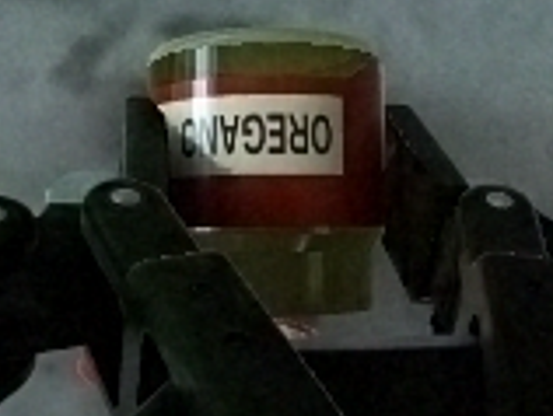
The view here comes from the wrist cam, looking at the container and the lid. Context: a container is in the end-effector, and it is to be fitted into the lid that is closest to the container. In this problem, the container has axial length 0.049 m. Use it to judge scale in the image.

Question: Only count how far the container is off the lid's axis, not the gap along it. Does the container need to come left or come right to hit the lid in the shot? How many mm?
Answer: Left, 10.6 mm

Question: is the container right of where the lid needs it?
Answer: yes

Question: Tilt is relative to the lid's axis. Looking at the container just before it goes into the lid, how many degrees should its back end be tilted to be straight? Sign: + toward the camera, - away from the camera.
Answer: +1.7°

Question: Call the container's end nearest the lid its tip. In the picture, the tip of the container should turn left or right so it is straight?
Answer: left

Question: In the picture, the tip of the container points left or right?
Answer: right

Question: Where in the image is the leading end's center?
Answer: [264, 308]

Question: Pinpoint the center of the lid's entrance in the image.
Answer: [205, 319]

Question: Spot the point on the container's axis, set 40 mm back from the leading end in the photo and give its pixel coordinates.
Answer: [264, 94]

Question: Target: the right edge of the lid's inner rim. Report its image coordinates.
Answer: [314, 332]

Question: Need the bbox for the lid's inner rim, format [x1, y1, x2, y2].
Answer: [97, 301, 313, 339]

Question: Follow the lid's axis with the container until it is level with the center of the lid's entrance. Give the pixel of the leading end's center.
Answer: [262, 326]

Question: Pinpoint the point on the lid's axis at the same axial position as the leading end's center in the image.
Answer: [207, 302]

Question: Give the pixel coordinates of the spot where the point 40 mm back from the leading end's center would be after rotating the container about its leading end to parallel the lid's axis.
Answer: [290, 95]
